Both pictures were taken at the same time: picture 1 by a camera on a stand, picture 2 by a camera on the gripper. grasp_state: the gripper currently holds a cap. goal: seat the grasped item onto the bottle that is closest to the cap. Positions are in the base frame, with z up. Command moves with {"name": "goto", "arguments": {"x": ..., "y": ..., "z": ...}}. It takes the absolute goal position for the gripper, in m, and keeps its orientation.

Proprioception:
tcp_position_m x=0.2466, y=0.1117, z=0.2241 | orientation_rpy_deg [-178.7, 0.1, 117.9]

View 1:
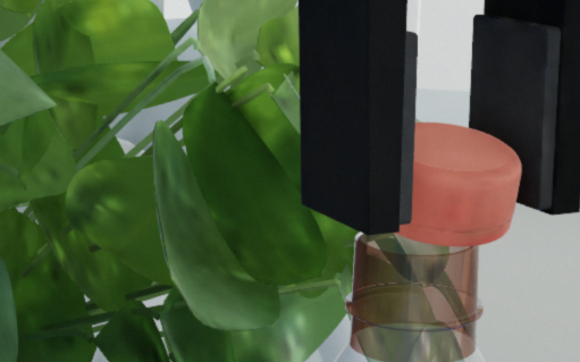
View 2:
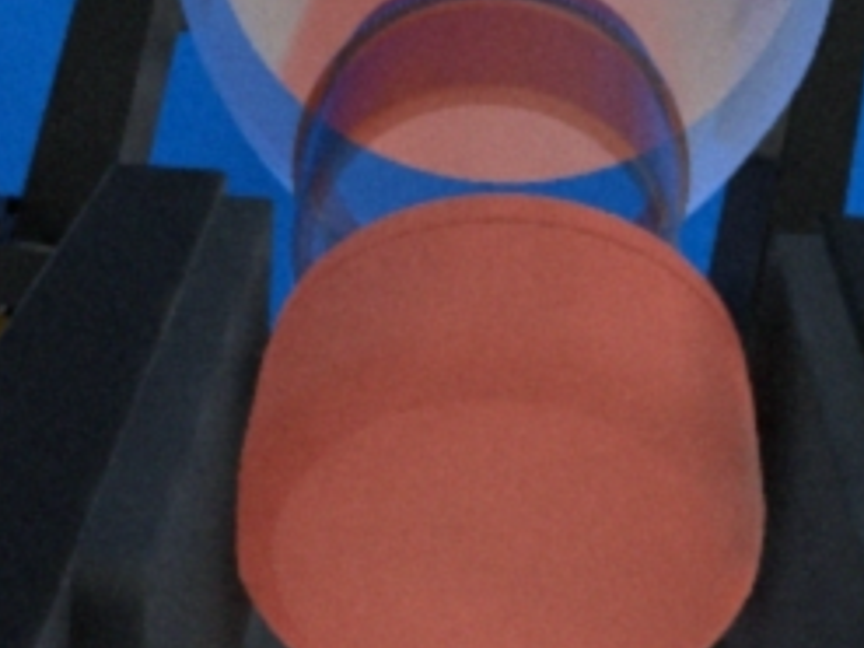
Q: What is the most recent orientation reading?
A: [-178.7, 0.1, 117.9]
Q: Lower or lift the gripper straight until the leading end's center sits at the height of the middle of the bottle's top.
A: {"name": "goto", "arguments": {"x": 0.2466, "y": 0.1117, "z": 0.2180}}
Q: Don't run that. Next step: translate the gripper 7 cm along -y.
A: {"name": "goto", "arguments": {"x": 0.2466, "y": 0.0417, "z": 0.2241}}
